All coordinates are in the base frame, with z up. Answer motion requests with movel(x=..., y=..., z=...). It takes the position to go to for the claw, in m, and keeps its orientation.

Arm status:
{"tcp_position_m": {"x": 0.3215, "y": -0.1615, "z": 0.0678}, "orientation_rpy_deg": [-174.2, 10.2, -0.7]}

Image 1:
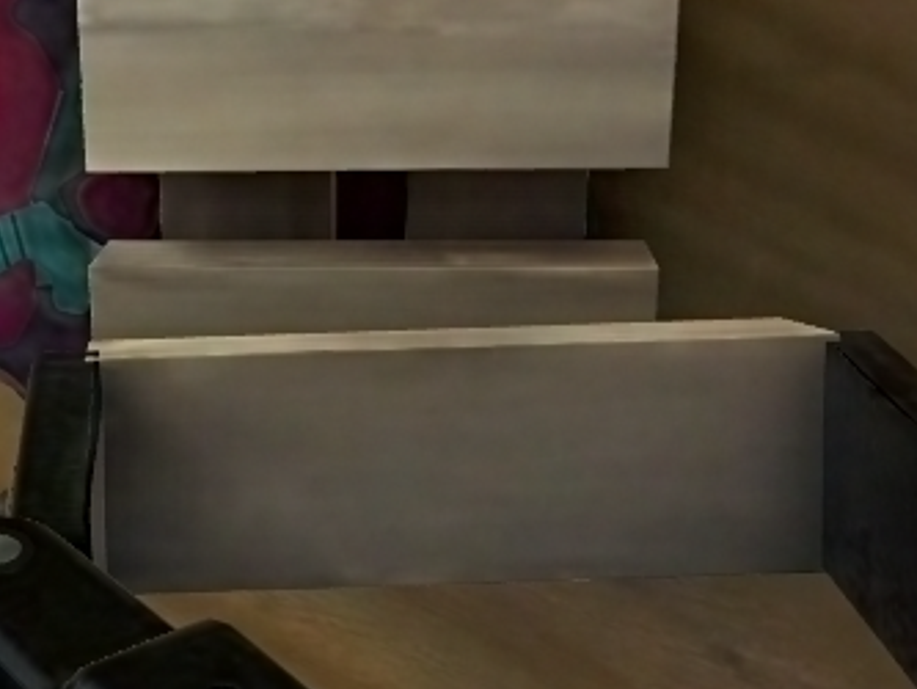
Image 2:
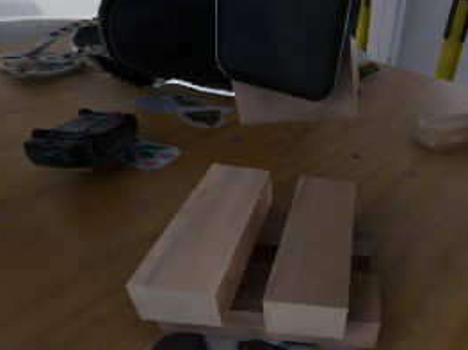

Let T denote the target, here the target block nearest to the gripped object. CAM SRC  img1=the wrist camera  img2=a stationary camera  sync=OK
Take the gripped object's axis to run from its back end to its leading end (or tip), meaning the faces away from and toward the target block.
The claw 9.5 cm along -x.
movel(x=0.2265, y=-0.1615, z=0.0678)
